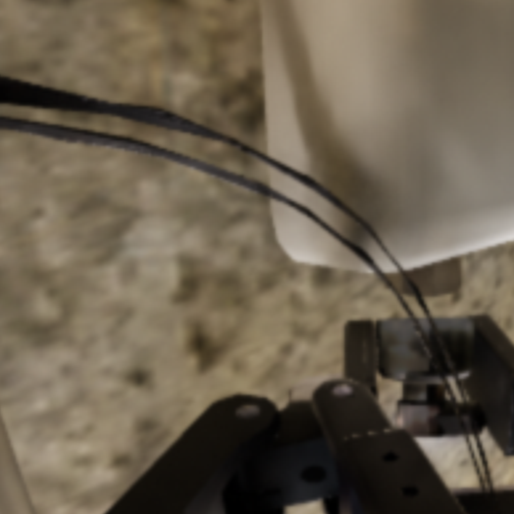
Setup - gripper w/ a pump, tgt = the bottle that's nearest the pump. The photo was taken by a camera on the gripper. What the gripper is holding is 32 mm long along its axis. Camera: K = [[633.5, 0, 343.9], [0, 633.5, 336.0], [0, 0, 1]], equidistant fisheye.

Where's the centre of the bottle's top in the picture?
(423, 285)

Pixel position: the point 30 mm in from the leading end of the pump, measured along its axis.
(423, 431)

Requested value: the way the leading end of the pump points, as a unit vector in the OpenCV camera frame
[0.00, -1.00, -0.06]

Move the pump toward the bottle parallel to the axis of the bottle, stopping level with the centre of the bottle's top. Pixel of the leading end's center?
(424, 285)

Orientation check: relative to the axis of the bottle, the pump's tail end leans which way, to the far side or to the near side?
Near side

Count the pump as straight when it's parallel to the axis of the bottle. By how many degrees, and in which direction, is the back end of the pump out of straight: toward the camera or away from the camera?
18°, toward the camera

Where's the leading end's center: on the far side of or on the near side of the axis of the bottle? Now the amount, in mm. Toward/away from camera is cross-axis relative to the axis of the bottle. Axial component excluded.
Can't tell exactly from this view: probably between 2.0 mm to the near side and 8.0 mm to the far side. I'd look again from closer, or from another side.

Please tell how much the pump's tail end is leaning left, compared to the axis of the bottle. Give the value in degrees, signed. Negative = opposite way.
-1

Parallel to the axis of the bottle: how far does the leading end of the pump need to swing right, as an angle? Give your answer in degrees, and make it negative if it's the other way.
1
